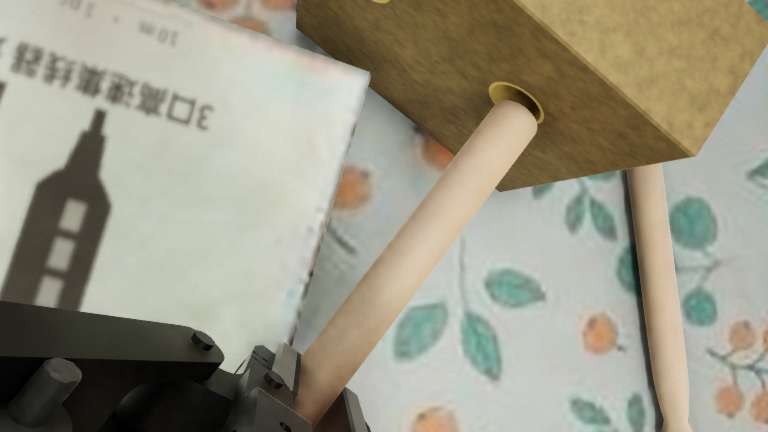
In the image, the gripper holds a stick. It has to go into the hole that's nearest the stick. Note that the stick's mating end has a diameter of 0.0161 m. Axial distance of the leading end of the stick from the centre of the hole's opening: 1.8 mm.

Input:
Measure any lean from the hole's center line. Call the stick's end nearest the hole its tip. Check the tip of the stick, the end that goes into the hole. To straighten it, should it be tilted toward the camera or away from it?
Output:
Away from it
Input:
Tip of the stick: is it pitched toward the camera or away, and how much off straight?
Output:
Toward, 2°
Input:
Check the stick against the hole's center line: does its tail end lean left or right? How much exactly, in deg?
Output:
left, 2°
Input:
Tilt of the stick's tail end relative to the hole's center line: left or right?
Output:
left
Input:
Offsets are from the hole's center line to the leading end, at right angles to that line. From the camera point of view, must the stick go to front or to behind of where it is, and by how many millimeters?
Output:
To behind, 2 mm
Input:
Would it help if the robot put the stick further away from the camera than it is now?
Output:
Yes
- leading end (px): (522, 110)
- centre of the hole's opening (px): (515, 103)
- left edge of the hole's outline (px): (492, 88)
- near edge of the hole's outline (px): (523, 92)
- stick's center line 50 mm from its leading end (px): (429, 231)
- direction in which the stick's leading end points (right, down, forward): [0.61, -0.79, 0.09]
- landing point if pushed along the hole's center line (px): (525, 106)
